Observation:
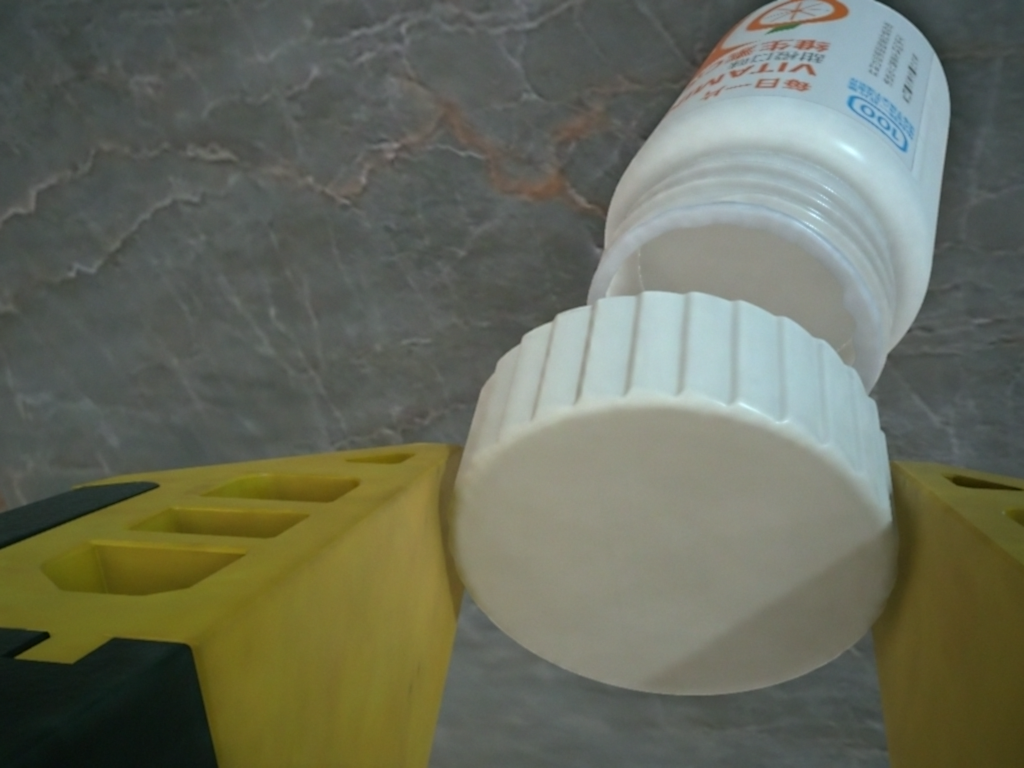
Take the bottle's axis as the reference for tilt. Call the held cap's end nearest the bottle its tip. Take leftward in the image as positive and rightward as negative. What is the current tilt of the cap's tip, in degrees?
11°

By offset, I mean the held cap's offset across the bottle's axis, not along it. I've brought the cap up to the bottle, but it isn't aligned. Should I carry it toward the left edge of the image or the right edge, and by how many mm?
The right edge, 0.8 mm

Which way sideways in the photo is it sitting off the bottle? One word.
left

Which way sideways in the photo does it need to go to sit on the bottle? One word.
right
